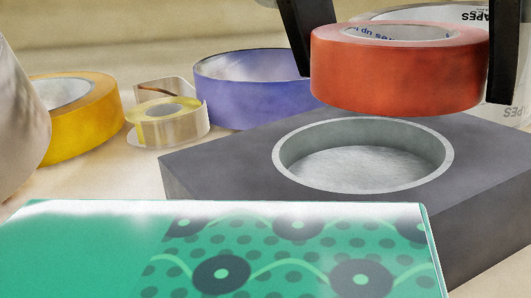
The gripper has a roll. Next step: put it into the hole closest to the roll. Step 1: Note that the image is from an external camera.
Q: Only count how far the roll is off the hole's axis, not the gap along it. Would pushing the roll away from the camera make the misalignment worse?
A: Yes
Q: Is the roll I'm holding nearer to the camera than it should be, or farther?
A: It's farther than it should be.
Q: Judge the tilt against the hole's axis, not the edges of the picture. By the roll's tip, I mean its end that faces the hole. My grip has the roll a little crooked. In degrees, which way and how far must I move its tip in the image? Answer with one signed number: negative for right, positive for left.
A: -3.6°
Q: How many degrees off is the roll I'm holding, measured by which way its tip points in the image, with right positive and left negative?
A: -3.6°
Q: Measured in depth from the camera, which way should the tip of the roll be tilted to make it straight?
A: Away from the camera
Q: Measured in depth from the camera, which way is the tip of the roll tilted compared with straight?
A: Toward the camera
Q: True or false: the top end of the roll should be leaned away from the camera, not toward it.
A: False
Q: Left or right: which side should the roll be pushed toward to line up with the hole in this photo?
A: left
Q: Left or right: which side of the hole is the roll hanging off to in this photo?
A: right
